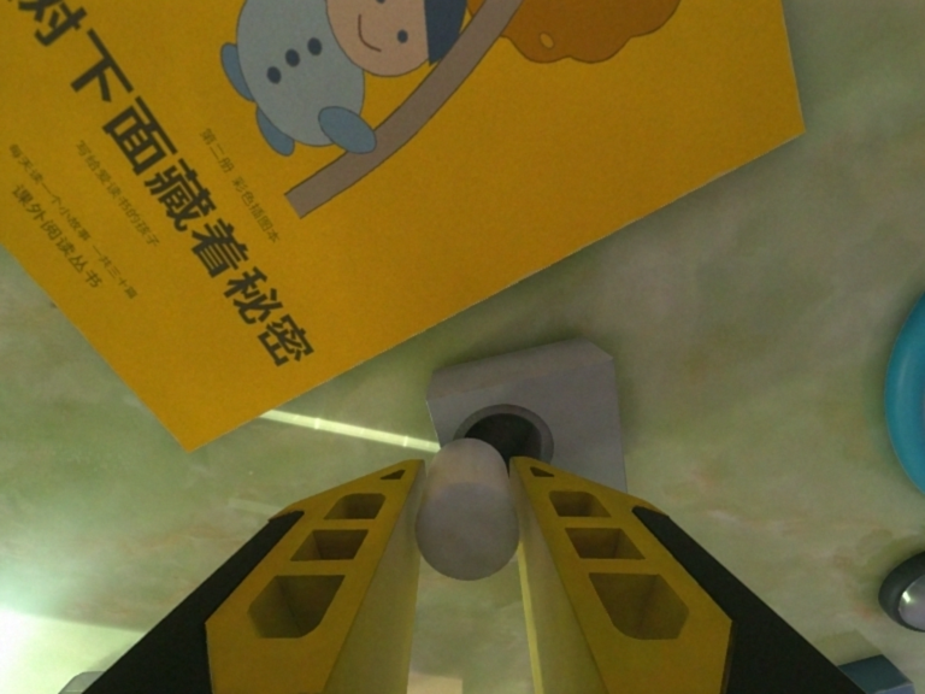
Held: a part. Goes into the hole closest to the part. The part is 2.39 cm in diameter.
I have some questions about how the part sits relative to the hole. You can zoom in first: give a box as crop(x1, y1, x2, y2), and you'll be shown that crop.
crop(400, 370, 630, 600)
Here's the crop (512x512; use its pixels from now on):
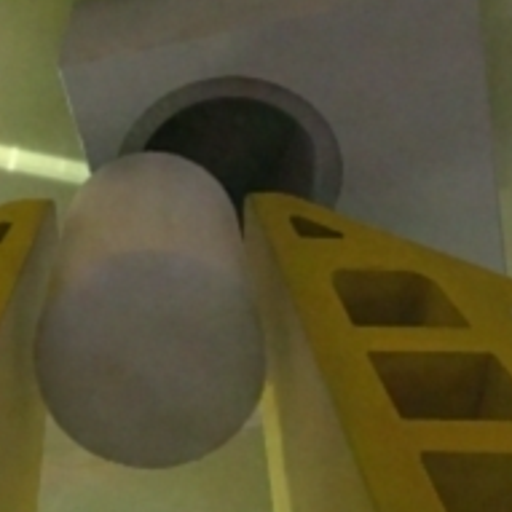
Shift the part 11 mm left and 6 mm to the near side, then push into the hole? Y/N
No. That move goes the wrong way. Tilt the part's tail end 13° to the far side, pivoting on its leading end. Shift the part 11 mm right and 6 mm to the near side. Then slide it straight in.
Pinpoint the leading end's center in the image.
(151,237)
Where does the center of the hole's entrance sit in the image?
(228,179)
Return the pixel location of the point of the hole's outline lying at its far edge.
(235,255)
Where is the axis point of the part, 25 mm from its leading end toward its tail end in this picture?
(150,357)
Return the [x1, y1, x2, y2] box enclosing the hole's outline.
[136, 96, 321, 256]
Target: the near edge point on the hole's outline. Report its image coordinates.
(221,96)
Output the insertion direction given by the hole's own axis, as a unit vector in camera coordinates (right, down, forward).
[0.00, -0.28, 0.96]
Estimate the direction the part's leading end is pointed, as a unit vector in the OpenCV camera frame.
[0.02, -0.07, 1.00]
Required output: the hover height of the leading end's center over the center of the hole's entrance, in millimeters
3 mm
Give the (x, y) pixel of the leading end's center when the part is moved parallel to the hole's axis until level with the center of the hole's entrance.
(150,222)
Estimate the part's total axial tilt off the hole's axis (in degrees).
13°
